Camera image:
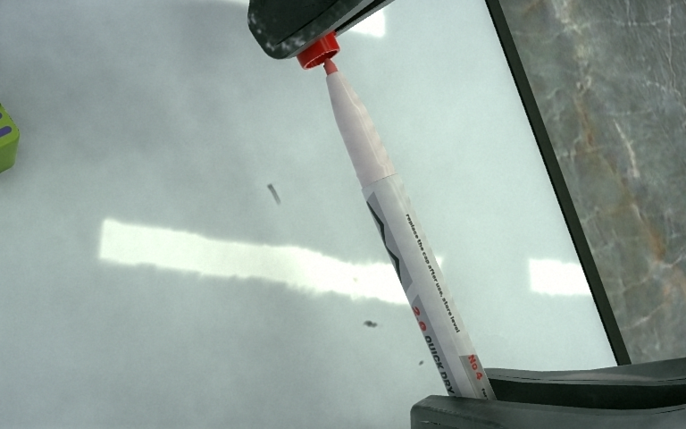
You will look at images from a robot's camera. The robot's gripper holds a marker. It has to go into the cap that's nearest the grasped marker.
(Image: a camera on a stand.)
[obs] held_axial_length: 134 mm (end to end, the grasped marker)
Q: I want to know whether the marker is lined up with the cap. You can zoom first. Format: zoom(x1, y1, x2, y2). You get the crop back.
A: zoom(270, 30, 450, 210)
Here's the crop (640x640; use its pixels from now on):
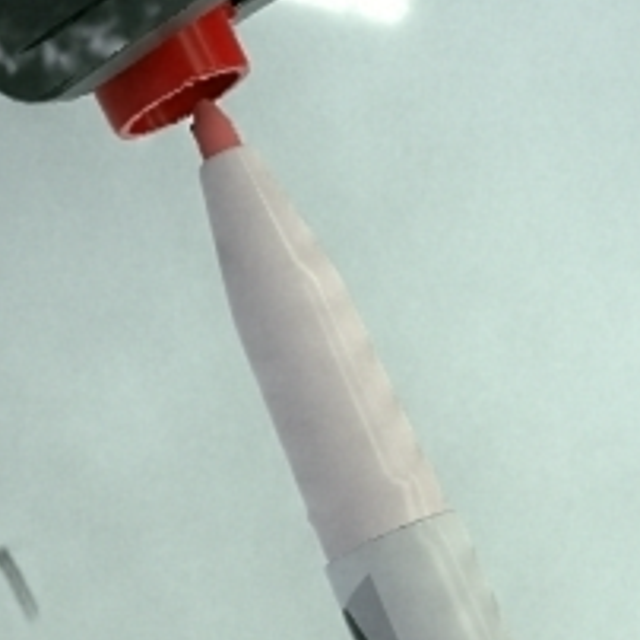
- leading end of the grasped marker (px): (201, 102)
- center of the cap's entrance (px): (183, 103)
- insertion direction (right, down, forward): [-0.46, -0.89, 0.02]
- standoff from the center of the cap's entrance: 0.9 mm
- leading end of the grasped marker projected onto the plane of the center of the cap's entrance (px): (195, 90)
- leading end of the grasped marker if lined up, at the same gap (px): (189, 114)
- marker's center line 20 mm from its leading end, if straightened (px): (333, 361)
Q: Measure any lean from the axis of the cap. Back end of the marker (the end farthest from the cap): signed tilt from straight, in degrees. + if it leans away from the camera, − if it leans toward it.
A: -3°
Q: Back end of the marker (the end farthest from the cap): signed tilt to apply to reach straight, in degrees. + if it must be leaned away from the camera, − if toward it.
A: 3°
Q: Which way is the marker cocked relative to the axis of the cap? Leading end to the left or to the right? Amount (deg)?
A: right, 4°
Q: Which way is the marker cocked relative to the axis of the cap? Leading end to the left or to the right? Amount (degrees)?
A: right, 4°
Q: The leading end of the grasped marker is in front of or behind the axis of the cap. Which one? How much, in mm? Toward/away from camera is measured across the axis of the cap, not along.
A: in front, 2.0 mm
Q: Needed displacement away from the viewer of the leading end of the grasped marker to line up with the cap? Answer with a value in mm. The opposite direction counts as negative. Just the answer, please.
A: 2.0
